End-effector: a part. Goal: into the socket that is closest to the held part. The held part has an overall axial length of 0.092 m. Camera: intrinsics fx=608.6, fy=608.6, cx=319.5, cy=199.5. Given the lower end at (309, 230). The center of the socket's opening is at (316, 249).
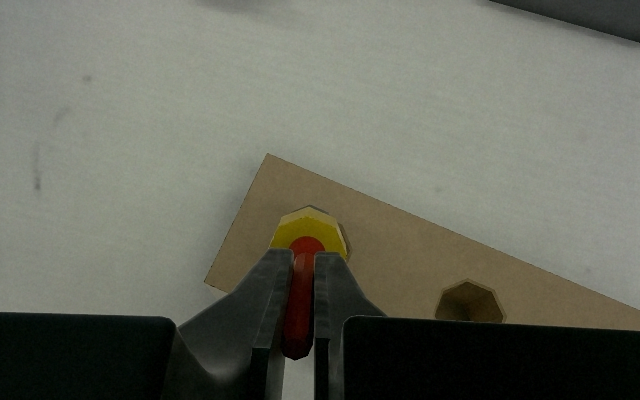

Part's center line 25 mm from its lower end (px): (307, 250)
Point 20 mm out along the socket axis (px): (318, 237)
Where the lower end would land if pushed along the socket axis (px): (306, 248)
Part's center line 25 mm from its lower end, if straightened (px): (313, 209)

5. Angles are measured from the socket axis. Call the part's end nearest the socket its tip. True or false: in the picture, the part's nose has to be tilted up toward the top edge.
False

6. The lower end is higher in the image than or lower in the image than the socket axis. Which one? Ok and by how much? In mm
Higher, 0.2 mm

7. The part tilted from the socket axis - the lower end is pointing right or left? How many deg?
Right, 4 degrees

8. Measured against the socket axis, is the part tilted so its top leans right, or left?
Left
